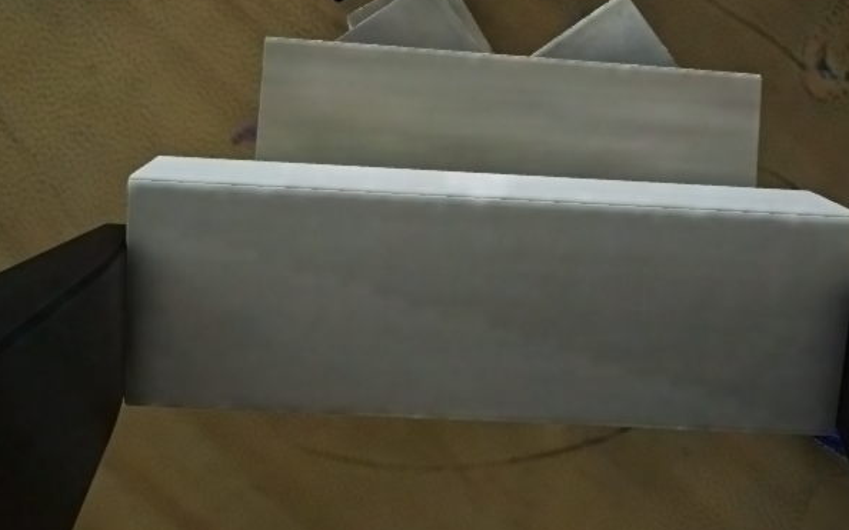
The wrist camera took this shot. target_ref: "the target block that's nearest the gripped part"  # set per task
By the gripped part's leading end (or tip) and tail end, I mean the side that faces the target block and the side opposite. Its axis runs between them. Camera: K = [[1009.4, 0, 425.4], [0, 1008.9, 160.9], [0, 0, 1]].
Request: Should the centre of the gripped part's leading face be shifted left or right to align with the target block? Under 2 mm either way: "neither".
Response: right
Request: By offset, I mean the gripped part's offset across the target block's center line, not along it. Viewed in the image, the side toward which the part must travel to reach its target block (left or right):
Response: Right
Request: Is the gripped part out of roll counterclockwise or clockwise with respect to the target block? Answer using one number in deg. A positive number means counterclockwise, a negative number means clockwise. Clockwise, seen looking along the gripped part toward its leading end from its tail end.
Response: 1
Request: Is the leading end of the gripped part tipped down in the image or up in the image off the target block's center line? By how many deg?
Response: up, 13 deg
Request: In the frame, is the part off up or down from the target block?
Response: down
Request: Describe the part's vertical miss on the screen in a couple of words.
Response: Too far down
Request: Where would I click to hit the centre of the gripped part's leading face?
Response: x=480, y=274
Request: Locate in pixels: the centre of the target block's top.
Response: x=510, y=135
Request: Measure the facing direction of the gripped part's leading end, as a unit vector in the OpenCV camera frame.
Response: [-0.03, -0.16, 0.99]
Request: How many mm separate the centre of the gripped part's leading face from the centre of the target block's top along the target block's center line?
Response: Can't tell exactly when looking along the axis: roughly 25 to 41 mm. A look from the side would help.
